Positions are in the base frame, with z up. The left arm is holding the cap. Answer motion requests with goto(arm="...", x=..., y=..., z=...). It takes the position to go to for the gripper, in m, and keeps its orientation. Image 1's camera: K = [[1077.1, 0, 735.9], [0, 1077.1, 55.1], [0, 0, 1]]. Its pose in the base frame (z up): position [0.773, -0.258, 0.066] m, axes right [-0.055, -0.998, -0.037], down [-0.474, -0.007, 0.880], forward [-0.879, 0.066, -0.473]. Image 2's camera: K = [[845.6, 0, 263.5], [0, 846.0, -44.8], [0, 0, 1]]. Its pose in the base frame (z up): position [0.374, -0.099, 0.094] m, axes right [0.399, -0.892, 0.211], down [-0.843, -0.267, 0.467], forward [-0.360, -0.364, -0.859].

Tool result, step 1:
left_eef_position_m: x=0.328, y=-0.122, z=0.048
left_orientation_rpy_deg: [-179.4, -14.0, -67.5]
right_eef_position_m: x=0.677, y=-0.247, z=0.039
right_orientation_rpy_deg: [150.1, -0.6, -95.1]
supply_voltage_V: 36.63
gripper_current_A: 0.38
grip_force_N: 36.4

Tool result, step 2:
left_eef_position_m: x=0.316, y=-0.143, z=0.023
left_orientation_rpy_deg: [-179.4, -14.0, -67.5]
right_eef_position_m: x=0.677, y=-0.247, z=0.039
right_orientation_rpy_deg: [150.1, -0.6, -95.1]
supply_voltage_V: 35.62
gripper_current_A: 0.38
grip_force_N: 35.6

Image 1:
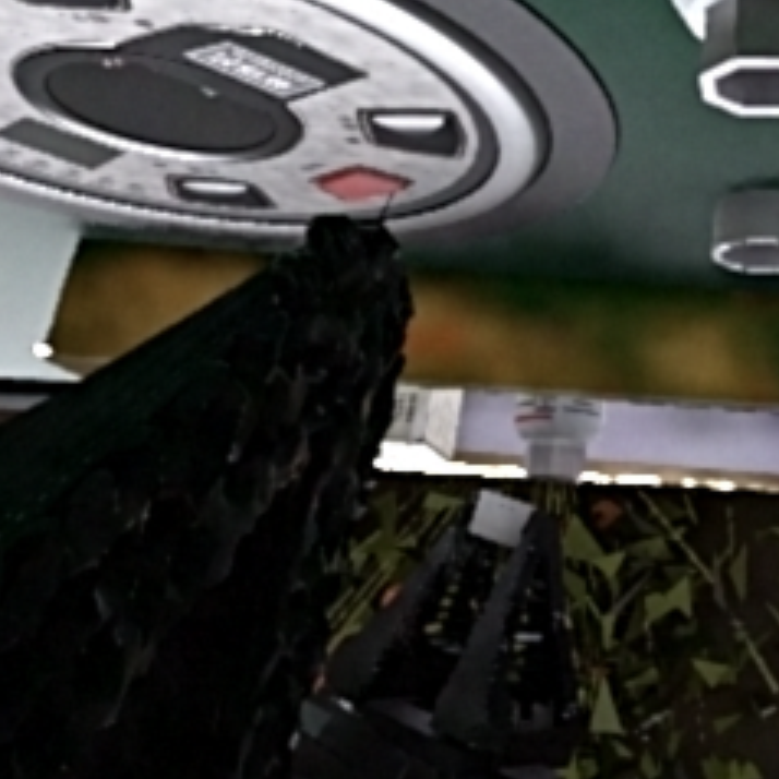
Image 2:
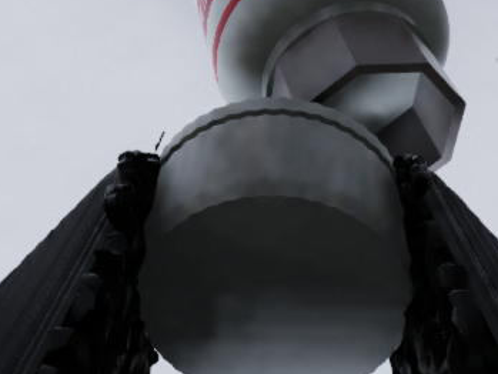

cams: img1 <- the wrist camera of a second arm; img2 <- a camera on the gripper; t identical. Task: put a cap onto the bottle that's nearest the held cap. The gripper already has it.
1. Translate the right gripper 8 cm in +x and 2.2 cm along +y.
goto(arm="right", x=0.757, y=-0.225, z=0.039)
